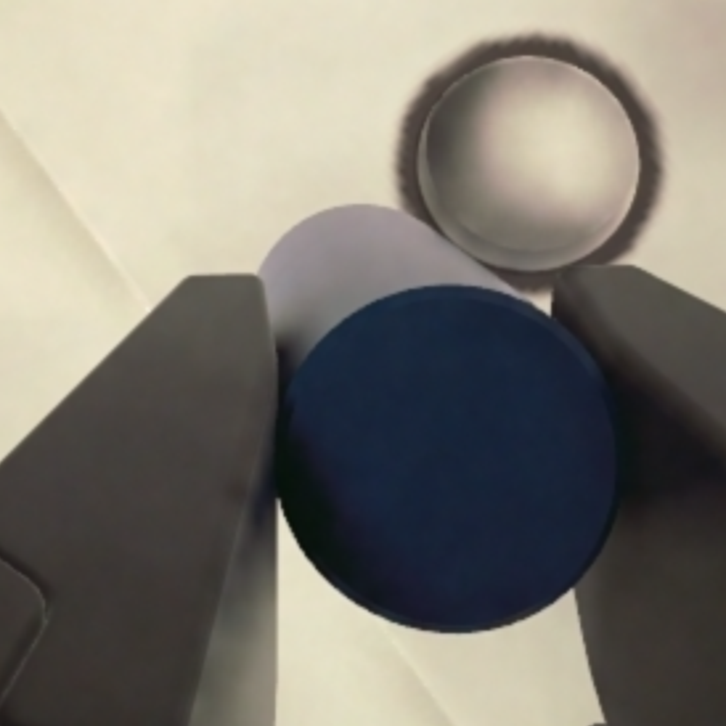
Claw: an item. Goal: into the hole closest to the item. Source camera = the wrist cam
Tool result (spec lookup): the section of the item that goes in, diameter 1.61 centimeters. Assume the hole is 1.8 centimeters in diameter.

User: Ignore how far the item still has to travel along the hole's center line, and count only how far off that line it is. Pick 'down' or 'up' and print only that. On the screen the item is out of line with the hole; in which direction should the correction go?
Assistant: up

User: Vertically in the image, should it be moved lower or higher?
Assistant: Higher

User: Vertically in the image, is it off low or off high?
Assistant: Low

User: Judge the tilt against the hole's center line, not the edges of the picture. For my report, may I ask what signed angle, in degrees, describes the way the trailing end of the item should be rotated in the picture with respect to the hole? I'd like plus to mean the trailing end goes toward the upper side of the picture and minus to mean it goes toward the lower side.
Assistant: -8°

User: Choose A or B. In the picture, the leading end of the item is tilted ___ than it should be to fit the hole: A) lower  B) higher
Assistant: A

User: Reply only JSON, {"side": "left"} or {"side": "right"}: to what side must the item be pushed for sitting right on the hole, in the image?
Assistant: {"side": "right"}

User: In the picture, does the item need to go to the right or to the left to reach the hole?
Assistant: It needs to go to the right.

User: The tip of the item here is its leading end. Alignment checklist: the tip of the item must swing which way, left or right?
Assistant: right

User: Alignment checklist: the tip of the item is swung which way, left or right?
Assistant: left
